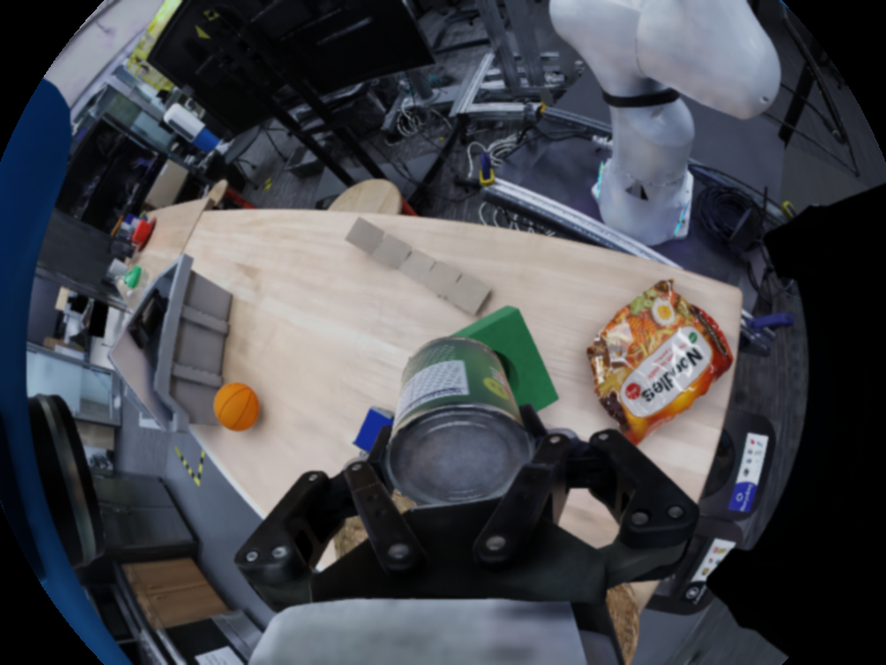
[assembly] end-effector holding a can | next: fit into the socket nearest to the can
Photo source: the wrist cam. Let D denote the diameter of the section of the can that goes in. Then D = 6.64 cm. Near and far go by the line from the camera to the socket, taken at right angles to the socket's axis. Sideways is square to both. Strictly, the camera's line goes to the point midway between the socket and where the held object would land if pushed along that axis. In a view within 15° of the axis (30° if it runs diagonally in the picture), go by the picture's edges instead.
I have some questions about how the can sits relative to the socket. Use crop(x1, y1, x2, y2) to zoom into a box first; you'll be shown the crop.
crop(320, 230, 580, 490)
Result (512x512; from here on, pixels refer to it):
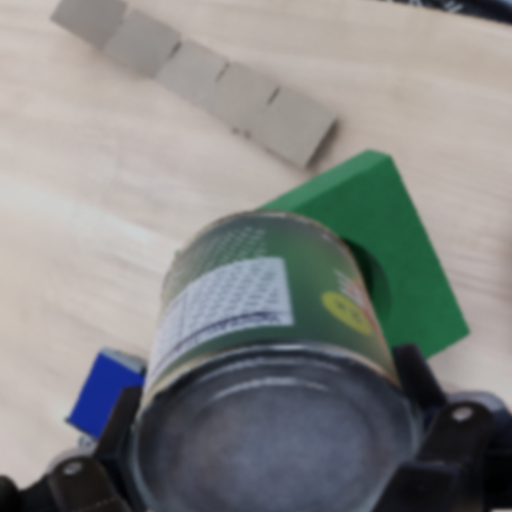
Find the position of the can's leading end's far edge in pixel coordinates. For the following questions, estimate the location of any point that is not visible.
(301, 378)
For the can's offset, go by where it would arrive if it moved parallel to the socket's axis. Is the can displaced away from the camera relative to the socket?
No
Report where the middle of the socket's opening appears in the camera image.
(319, 308)
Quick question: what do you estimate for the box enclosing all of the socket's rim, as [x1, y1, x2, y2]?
[245, 235, 390, 376]
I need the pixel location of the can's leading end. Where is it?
(263, 304)
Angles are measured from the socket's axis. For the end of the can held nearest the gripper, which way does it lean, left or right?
left
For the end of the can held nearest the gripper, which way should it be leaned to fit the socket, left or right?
right
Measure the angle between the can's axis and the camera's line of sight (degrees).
30
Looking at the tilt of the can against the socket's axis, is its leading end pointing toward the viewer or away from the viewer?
Toward
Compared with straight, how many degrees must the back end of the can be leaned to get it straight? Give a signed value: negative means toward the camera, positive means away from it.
-10°
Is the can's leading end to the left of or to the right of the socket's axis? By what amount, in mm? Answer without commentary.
19.1 mm left
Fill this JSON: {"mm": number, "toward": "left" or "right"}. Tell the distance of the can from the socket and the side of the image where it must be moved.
{"mm": 19.1, "toward": "right"}
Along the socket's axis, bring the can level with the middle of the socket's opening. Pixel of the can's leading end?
(247, 247)
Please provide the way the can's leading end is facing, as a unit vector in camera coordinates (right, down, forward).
[-0.01, -0.35, 0.94]
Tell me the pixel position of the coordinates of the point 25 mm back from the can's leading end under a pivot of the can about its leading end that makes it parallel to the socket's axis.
(271, 331)
